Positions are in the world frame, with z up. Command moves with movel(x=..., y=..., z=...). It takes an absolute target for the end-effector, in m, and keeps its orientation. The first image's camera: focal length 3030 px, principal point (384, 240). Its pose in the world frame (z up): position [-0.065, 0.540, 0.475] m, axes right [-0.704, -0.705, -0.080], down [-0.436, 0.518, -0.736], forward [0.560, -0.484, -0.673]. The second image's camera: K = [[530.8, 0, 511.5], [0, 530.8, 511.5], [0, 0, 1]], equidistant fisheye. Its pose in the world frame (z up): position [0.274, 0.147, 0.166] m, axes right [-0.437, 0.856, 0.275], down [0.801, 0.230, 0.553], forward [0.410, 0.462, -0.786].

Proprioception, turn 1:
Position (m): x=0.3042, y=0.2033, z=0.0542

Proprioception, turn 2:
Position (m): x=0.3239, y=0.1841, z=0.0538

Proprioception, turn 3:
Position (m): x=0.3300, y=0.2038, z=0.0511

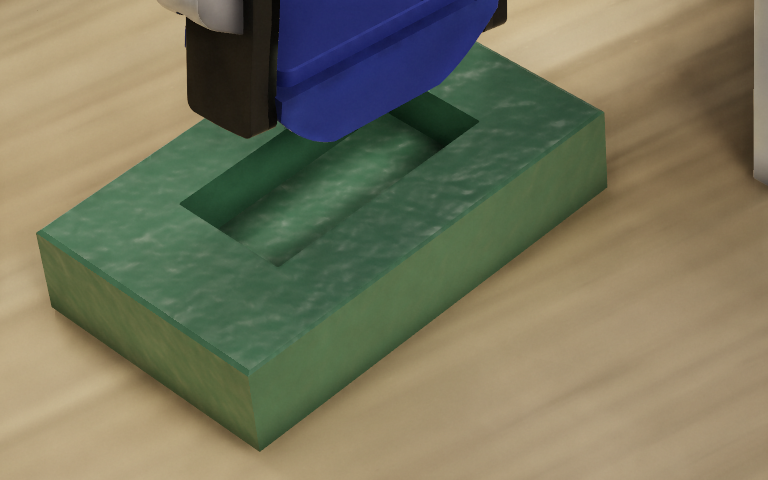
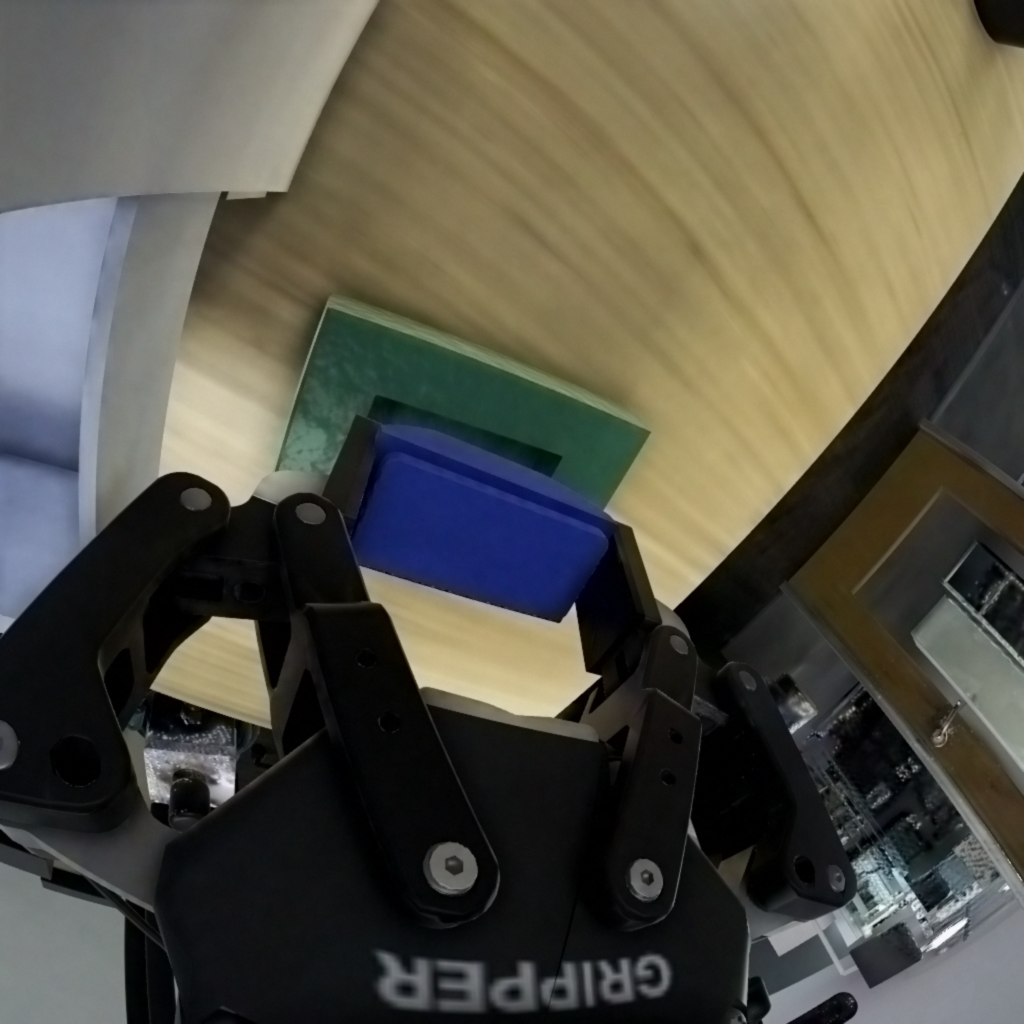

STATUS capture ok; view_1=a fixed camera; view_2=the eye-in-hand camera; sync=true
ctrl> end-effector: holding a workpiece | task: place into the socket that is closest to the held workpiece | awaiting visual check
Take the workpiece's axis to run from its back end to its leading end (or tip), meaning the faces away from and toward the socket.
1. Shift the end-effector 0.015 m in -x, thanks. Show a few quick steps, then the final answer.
Now at x=0.3300, y=0.2038, z=0.0511
Move by x=-0.0150, y=0.0000, z=0.0000
x: 0.3300 - 0.0150 = 0.3150
y: 0.2038 + 0.0000 = 0.2038
z: 0.0511 + 0.0000 = 0.0511
Final answer: movel(x=0.3150, y=0.2038, z=0.0511)

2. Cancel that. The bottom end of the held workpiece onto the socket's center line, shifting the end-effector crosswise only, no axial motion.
movel(x=0.3332, y=0.2067, z=0.0511)
